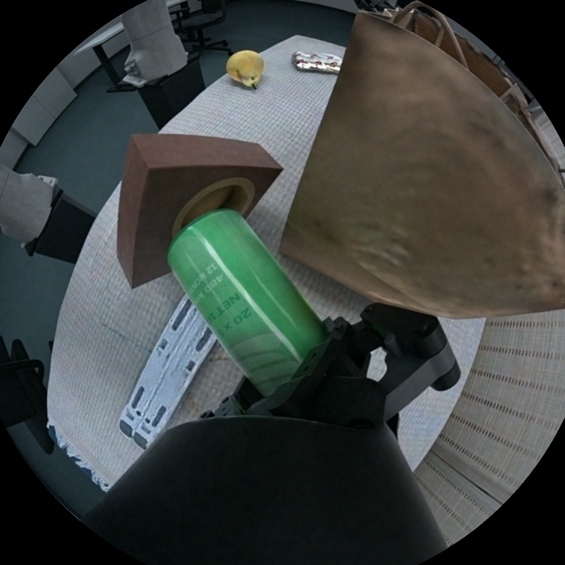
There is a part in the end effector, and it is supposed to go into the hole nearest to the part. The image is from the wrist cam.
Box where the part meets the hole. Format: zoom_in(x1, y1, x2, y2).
zoom_in(60, 120, 370, 430)
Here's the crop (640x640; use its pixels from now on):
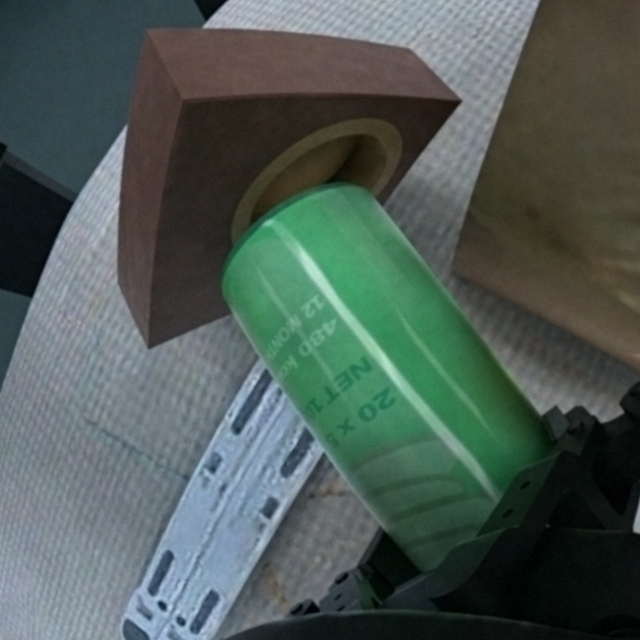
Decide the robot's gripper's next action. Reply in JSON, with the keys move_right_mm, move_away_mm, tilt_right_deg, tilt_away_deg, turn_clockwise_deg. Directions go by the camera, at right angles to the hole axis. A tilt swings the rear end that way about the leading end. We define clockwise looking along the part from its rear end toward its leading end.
{"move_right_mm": 19.1, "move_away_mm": 14.2, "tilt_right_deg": 0, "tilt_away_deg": 0, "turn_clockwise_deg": 0}
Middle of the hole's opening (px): (320, 195)
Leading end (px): (296, 243)
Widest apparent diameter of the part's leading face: 174 px
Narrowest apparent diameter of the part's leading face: 74 px
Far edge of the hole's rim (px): (336, 223)
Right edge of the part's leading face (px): (367, 193)
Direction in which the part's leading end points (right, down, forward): [-0.60, -0.80, 0.06]
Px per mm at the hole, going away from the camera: 1.1
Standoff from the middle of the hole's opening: 18.9 mm
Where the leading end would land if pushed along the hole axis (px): (273, 208)
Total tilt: 0.1°
